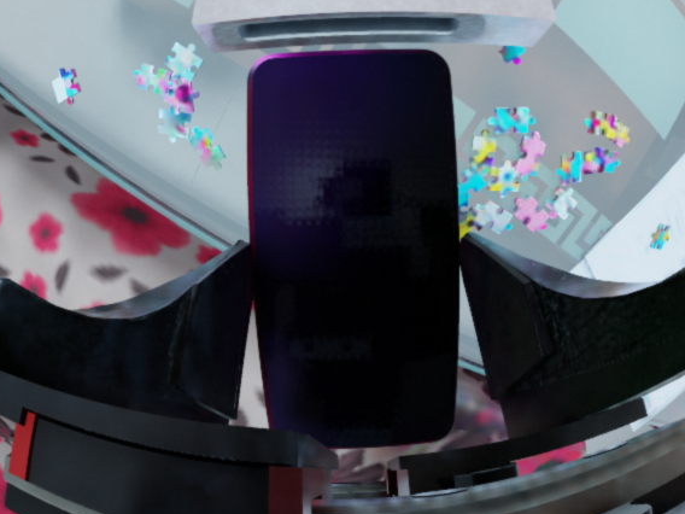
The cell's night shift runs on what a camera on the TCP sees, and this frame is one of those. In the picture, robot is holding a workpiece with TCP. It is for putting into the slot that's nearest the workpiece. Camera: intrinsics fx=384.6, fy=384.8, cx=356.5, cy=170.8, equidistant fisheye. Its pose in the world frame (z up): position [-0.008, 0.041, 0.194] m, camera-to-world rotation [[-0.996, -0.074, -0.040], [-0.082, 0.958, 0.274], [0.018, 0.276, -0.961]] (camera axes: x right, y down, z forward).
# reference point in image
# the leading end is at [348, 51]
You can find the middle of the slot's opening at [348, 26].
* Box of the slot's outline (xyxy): [238, 16, 458, 40]
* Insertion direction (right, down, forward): [-0.04, -0.98, 0.17]
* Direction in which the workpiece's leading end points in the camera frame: [-0.03, -1.00, 0.05]
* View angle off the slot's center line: 58.6°
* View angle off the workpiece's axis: 69.3°
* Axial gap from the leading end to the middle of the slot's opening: 0.42 cm
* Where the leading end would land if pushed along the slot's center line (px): [348, 42]
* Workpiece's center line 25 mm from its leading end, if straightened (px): [350, 109]
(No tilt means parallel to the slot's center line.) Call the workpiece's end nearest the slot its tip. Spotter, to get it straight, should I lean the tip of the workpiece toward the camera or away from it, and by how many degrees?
Away from the camera, 7.0°
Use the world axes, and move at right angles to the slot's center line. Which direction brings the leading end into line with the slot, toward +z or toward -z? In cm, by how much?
+z, 1.14 cm
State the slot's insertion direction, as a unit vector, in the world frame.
[0.10, -0.89, -0.44]
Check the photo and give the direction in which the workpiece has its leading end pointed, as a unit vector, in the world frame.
[0.10, -0.94, -0.32]
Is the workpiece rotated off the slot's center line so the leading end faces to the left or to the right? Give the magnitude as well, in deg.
Right, 0.2°
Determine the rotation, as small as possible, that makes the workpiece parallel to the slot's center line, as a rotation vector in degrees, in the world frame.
[7, 1, 0]
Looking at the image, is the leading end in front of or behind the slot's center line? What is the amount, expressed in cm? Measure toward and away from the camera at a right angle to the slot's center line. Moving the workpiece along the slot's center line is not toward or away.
Behind, 1.27 cm
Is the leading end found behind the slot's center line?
Yes
